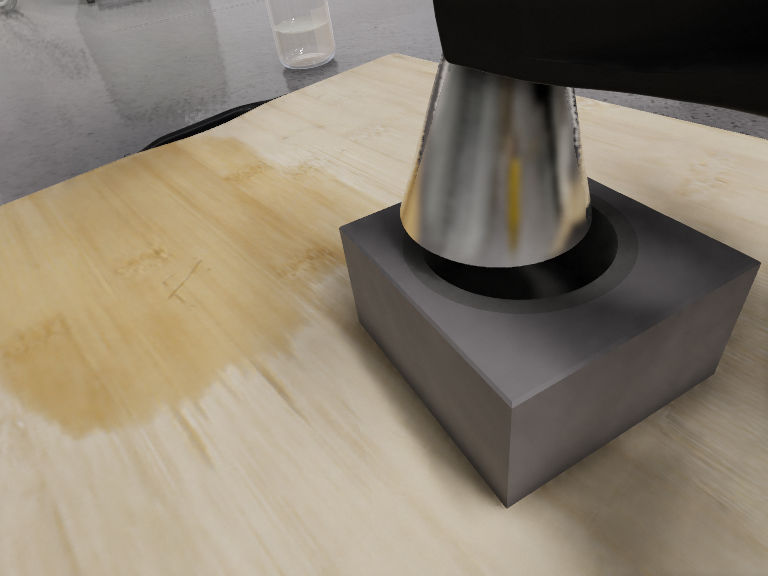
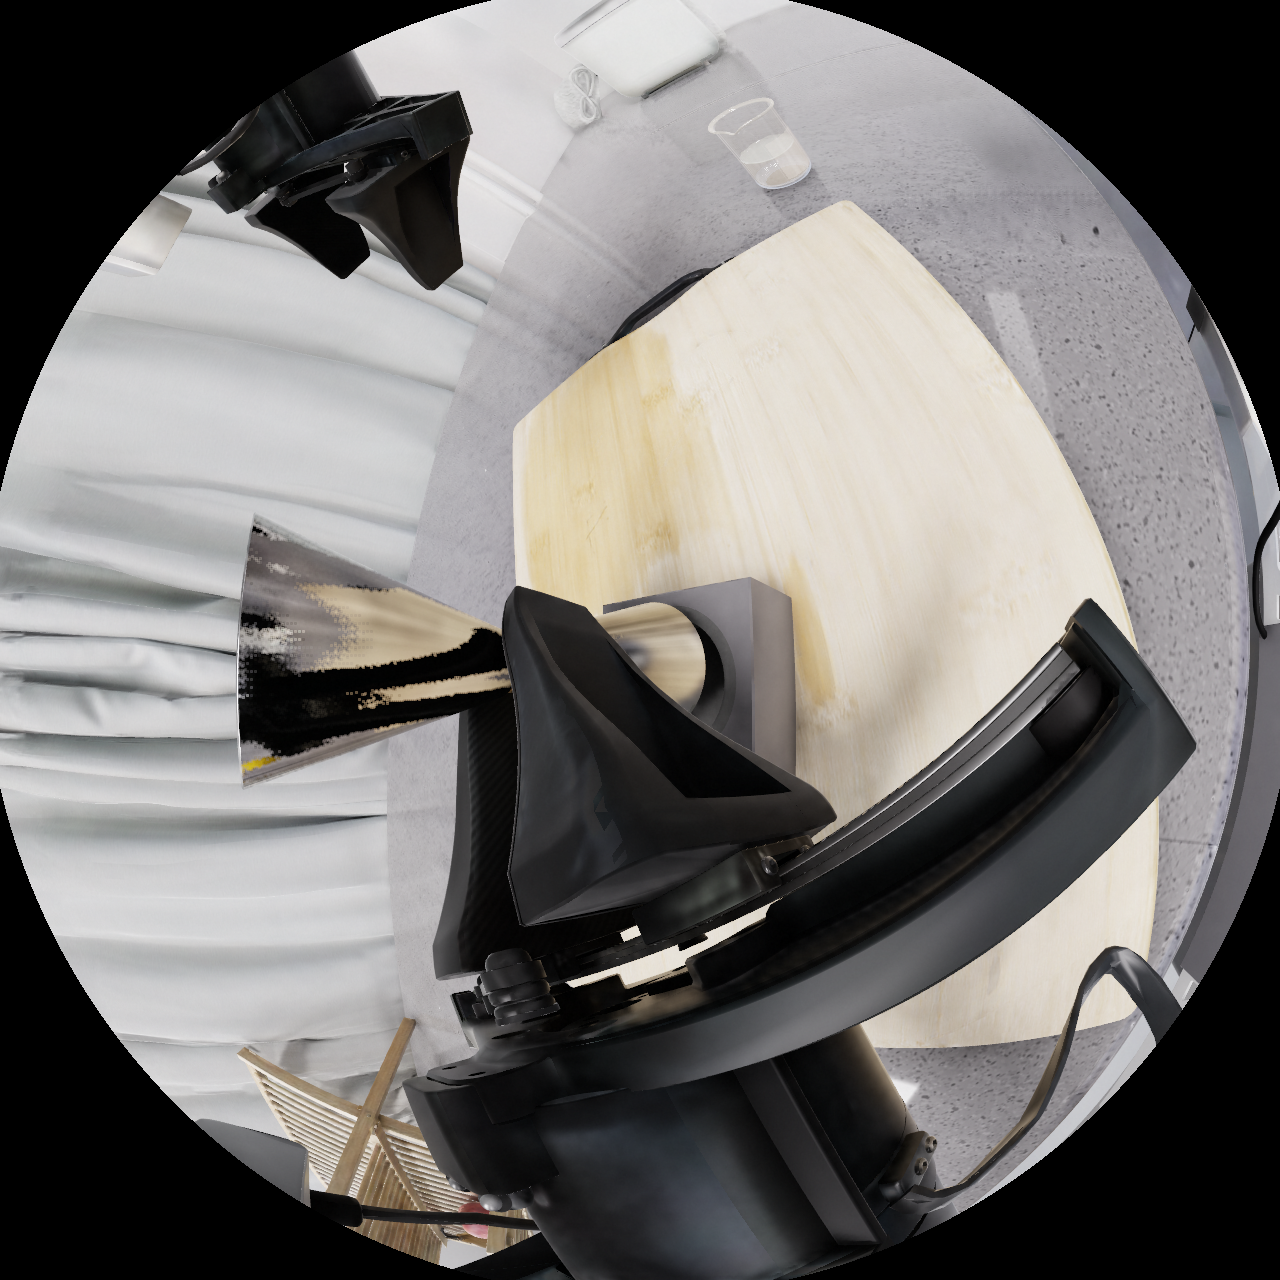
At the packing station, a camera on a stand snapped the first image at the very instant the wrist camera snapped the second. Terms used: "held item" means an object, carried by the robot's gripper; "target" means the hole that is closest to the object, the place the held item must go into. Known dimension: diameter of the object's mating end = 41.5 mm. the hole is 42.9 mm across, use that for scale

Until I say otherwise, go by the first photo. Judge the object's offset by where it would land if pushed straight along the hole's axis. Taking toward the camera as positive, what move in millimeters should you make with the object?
2 mm
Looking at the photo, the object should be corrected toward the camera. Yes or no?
Yes
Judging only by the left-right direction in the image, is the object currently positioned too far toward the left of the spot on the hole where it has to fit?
Yes
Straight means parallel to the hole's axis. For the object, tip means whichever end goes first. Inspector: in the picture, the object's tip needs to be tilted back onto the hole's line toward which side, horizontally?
Right
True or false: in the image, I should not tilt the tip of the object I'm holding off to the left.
True
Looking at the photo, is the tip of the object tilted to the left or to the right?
To the left.
